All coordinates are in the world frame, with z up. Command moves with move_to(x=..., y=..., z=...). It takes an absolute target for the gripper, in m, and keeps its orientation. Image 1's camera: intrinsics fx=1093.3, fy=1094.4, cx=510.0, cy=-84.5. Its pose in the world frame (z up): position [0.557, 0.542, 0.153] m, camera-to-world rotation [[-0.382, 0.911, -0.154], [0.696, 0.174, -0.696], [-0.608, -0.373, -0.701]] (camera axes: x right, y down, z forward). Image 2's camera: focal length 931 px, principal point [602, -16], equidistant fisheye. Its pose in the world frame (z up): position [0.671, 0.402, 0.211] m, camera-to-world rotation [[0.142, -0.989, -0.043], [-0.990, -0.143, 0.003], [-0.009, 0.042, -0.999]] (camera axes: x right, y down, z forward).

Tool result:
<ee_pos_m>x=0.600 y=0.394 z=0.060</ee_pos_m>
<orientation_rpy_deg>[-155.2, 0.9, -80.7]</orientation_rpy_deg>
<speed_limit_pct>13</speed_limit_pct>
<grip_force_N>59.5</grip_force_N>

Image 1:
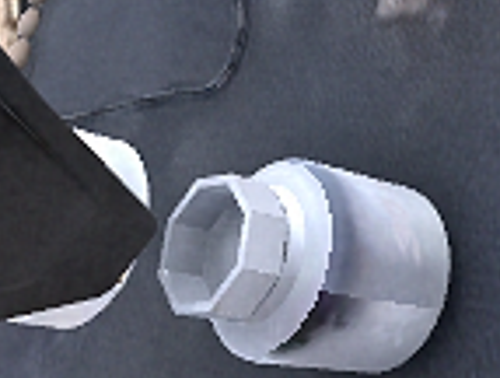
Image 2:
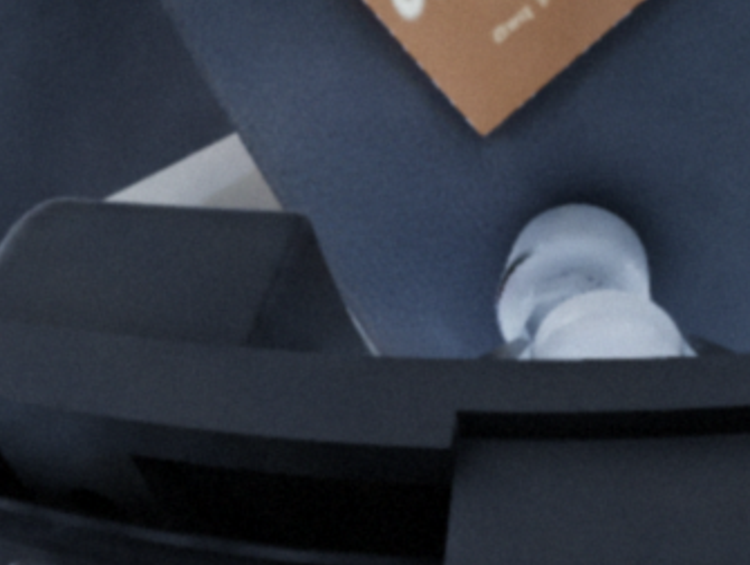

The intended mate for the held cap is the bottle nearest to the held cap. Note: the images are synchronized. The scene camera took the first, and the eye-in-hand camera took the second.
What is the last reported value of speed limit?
13%
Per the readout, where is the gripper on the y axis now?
0.394
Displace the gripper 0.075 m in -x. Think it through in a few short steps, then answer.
Now at x=0.600 y=0.394 z=0.060
Move by x=-0.075 y=0.000 z=0.000
x: 0.600 - 0.075 = 0.525
y: 0.394 + 0.000 = 0.394
z: 0.060 + 0.000 = 0.060
=> move_to(x=0.525, y=0.394, z=0.060)
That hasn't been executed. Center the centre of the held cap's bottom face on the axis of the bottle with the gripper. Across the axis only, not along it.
move_to(x=0.596, y=0.401, z=0.060)
